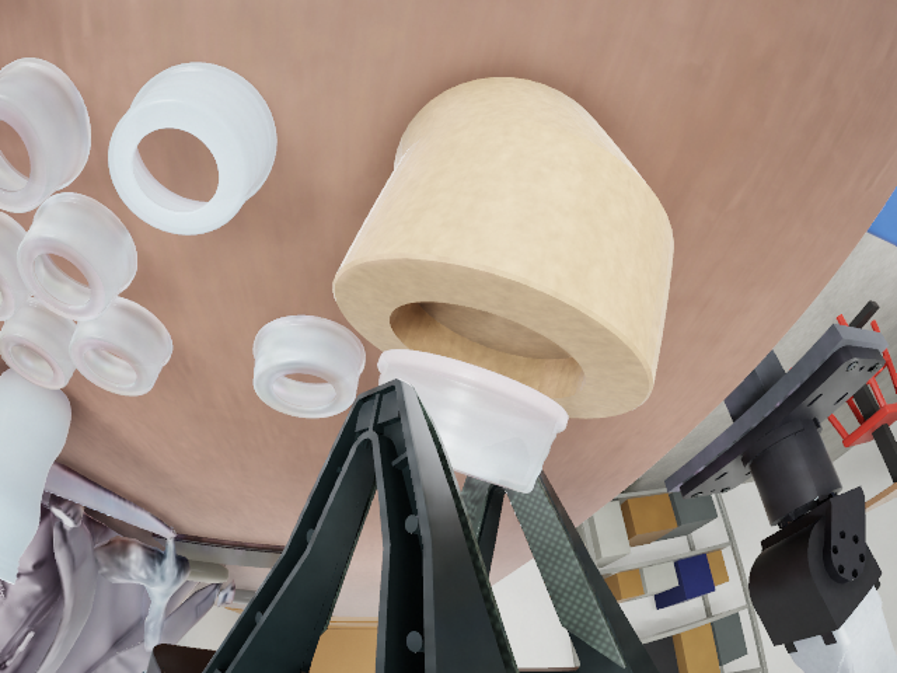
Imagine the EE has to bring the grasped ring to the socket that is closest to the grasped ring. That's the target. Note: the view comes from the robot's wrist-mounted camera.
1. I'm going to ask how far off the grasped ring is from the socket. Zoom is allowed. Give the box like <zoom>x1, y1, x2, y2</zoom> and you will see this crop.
<zoom>280, 230, 670, 620</zoom>
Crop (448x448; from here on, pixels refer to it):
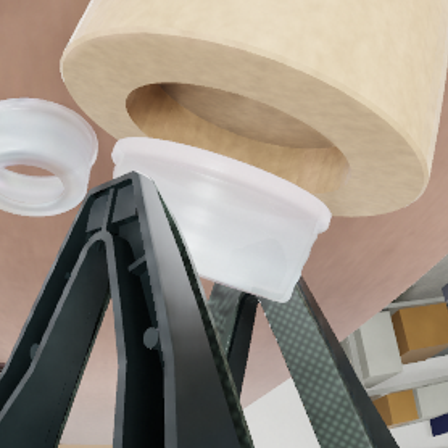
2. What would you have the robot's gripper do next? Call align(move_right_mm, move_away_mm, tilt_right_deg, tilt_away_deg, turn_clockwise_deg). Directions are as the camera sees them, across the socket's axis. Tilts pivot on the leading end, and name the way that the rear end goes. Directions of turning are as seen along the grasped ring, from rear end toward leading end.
align(0.0, -4.6, -1, -4, 0)
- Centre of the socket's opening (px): (235, 146)
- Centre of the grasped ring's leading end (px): (222, 183)
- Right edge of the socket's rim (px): (345, 185)
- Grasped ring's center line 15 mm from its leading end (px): (196, 256)
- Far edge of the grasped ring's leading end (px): (216, 200)
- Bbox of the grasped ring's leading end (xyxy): [116, 136, 331, 221]
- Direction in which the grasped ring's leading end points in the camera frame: [0.33, -0.90, 0.28]
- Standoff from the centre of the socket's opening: 6.6 mm
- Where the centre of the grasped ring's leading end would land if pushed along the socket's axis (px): (232, 153)
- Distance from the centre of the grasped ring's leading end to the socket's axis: 4.6 mm
